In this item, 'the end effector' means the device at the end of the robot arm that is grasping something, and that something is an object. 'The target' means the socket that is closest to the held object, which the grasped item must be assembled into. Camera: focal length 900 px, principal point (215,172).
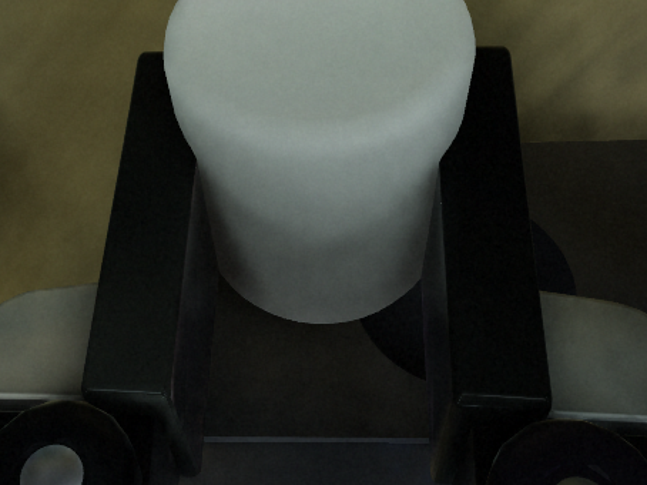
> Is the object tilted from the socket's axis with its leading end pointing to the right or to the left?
Right

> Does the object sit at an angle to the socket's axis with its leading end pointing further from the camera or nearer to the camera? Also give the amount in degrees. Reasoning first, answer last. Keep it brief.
If it were straight, the object would be seen about 32° from end-on
It's seen about 34° from end-on
Its tail end leans 34 - 32 = 2° further from the camera, so its leading end points nearer to the camera
Final answer: Nearer, 2 degrees

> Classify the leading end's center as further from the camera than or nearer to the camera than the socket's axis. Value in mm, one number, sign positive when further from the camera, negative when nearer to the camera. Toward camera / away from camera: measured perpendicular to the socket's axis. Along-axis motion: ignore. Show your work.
Leading end at (320,228), socket at (460,284)
Gap along the axis ≈ 20.6 mm
Pushed straight in, it lands at (318,308)
Its miss has a component of 49.9 px nearer to the camera
Scale that way ≈ 6.58 px/mm
Offset = 49.9 / 6.58 = 7.6 mm
Final answer: -7.6

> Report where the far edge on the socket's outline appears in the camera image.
(471,194)

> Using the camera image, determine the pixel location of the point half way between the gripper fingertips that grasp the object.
(319,111)

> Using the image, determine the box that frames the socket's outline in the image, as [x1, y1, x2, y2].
[349, 192, 577, 390]

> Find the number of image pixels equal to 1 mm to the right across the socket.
7.7

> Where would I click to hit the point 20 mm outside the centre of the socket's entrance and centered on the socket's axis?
(484,203)

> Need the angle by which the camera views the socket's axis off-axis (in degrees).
30 degrees

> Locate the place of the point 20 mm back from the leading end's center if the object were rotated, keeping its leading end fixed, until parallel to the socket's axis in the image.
(322,121)
